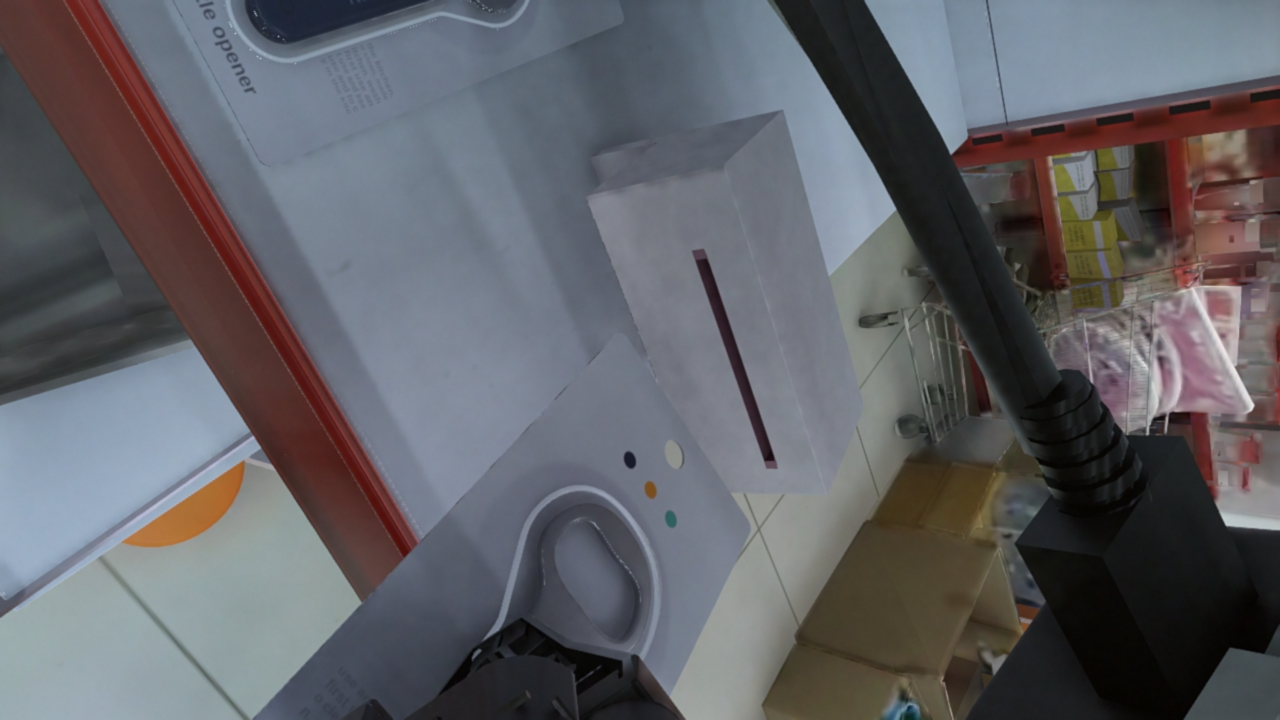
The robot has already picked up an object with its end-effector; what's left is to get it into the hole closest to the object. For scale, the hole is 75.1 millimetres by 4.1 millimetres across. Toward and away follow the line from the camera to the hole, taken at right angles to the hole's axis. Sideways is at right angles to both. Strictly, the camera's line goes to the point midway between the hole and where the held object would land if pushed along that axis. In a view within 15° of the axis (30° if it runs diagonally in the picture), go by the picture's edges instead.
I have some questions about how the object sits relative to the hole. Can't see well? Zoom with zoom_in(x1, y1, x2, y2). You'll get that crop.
zoom_in(420, 160, 970, 710)
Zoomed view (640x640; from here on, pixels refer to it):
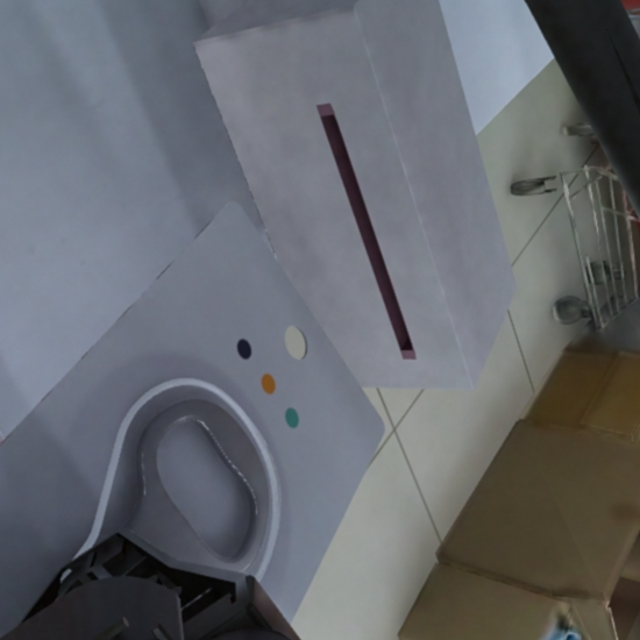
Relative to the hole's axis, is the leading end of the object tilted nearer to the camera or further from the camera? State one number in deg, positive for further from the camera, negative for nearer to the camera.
2
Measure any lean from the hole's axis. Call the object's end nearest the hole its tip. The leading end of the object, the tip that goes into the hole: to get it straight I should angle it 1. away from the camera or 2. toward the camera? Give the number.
2
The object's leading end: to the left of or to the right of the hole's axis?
Left
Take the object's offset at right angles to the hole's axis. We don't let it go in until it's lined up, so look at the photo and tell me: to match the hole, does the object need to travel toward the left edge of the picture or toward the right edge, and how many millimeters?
Toward the right edge, 1 mm
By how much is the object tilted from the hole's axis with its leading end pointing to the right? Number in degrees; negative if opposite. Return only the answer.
0
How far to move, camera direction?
2 mm toward the camera.
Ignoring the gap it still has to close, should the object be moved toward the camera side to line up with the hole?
Yes
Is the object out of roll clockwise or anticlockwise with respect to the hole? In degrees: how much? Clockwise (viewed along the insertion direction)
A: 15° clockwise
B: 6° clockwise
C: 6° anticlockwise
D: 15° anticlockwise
D
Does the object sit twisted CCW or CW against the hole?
It sits twisted 15° CCW.
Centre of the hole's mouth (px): (369, 239)
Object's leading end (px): (312, 316)
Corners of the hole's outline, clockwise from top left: (320, 116), (334, 114), (413, 350), (400, 350)
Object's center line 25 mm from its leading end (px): (271, 379)
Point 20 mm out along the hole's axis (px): (342, 280)
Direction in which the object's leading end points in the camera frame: [0.42, -0.50, 0.76]
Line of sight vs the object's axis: 43°
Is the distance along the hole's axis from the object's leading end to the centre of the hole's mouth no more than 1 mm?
No
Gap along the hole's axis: 35 mm
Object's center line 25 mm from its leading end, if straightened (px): (269, 380)
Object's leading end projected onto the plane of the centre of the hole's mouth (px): (362, 243)
